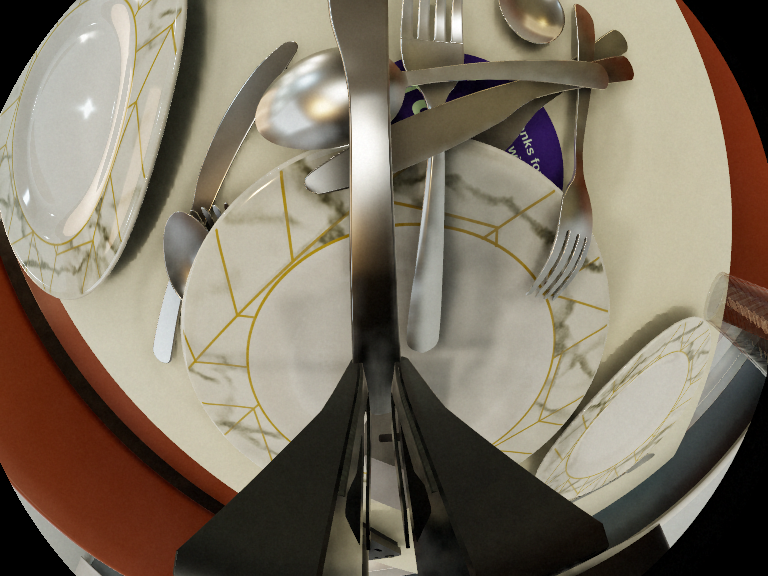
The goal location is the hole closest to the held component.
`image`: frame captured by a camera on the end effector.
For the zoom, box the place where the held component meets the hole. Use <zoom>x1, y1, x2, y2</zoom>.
<zoom>250, 240, 480, 470</zoom>
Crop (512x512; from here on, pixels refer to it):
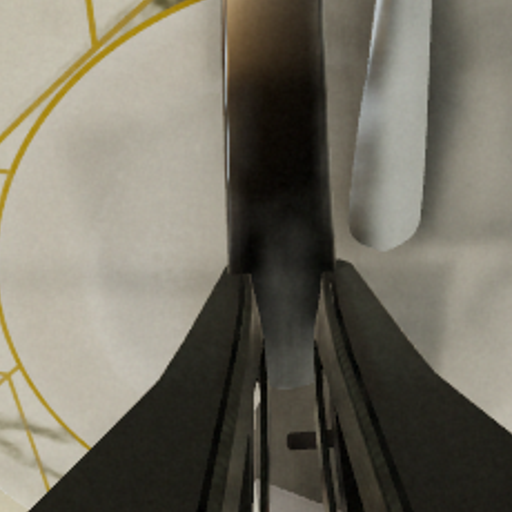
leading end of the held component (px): (287, 382)
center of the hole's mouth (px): (333, 438)
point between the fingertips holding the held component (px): (283, 296)
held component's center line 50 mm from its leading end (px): (274, 117)
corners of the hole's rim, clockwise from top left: (286, 432), (378, 425), (382, 443), (287, 450)
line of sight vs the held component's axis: 41°
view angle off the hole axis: 39°
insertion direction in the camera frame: [0.03, 0.93, 0.37]
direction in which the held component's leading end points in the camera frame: [0.03, 0.91, 0.42]

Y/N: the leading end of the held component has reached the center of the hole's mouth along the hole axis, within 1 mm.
no
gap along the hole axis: 21 mm
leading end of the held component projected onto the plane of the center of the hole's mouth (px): (292, 453)

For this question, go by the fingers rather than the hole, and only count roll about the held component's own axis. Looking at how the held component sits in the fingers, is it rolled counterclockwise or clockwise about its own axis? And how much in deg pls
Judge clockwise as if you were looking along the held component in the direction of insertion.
clockwise, 1°

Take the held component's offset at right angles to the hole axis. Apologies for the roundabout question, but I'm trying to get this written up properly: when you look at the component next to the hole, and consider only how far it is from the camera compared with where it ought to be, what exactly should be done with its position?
Move it farther from the camera

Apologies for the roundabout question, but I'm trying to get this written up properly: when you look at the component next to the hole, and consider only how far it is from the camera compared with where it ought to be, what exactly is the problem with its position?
It's too close to the camera

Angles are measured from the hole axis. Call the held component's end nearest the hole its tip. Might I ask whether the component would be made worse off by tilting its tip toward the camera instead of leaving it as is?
No
